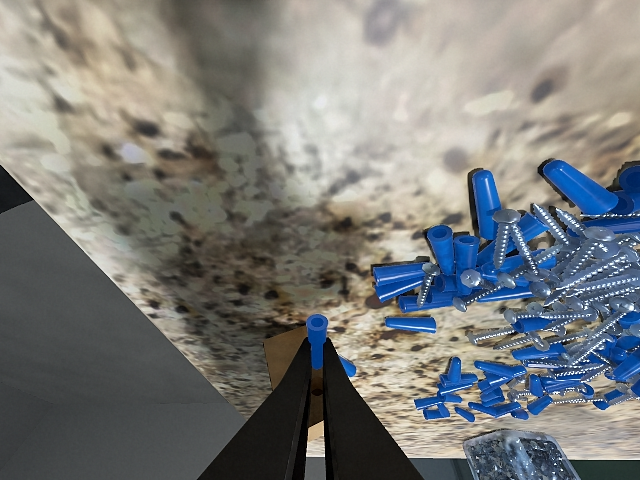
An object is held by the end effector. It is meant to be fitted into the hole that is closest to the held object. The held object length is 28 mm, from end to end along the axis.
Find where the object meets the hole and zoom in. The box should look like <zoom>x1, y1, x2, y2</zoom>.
<zoom>280, 310, 380, 410</zoom>
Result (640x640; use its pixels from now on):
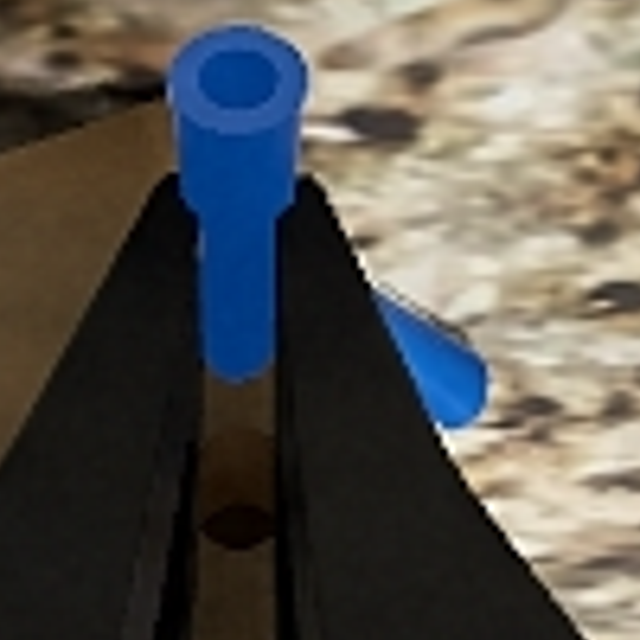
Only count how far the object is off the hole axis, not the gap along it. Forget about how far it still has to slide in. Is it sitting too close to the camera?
No
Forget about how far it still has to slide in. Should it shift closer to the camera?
Yes
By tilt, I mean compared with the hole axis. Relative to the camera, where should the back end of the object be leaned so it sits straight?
Toward the camera
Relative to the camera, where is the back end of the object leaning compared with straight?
Away from the camera
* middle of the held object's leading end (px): (237, 355)
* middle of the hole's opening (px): (240, 486)
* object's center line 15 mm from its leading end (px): (238, 214)
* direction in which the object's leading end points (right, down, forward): [-0.01, 0.90, 0.43]
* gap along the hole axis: 17 mm
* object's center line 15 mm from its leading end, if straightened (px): (237, 258)
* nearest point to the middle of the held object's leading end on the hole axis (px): (241, 398)
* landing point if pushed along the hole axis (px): (237, 445)
